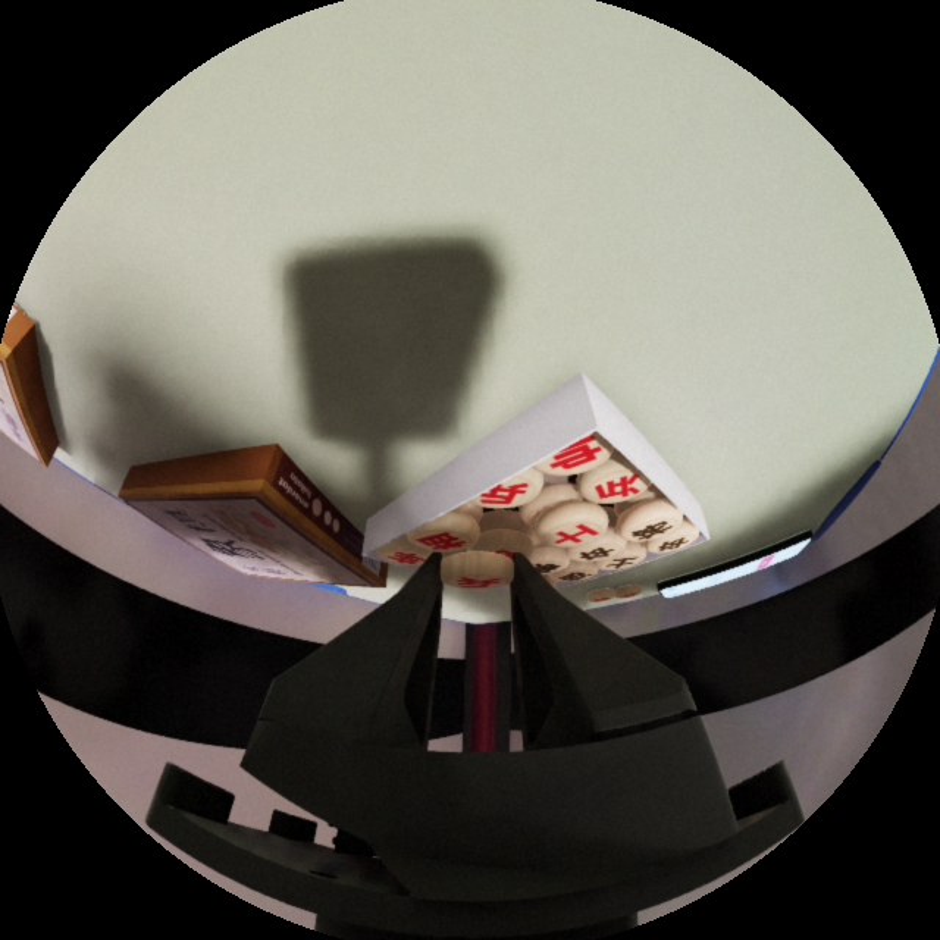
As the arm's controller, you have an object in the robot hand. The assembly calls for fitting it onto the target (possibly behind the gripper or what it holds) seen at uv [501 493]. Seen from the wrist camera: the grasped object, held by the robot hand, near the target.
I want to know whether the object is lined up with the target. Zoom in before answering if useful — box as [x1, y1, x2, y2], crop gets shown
[370, 400, 580, 610]
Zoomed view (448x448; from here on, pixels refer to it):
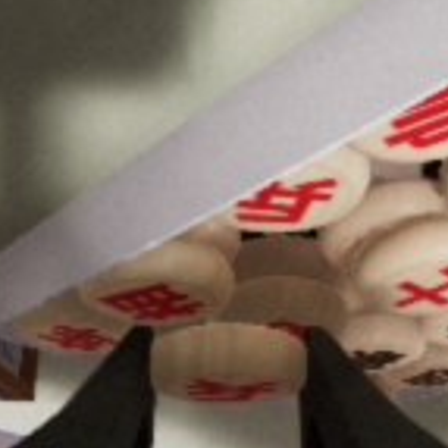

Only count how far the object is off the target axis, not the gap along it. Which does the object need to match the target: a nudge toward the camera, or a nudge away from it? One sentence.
It needs a nudge toward the camera.

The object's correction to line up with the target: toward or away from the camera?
Toward

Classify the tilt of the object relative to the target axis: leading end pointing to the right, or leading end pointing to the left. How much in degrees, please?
0 deg

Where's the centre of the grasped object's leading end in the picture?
[228, 343]

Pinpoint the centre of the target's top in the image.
[280, 200]

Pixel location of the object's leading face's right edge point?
[305, 341]

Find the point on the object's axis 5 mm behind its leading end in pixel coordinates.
[227, 372]

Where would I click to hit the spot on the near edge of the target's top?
[282, 153]

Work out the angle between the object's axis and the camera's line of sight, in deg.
74 deg

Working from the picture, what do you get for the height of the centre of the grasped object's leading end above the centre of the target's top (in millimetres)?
15 mm

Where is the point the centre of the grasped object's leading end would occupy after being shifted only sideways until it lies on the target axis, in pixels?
[283, 295]

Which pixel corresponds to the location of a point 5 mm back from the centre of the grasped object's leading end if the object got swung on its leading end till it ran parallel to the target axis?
[227, 372]

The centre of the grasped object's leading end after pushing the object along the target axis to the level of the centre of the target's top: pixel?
[228, 260]

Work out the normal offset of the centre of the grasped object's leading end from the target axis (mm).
23 mm
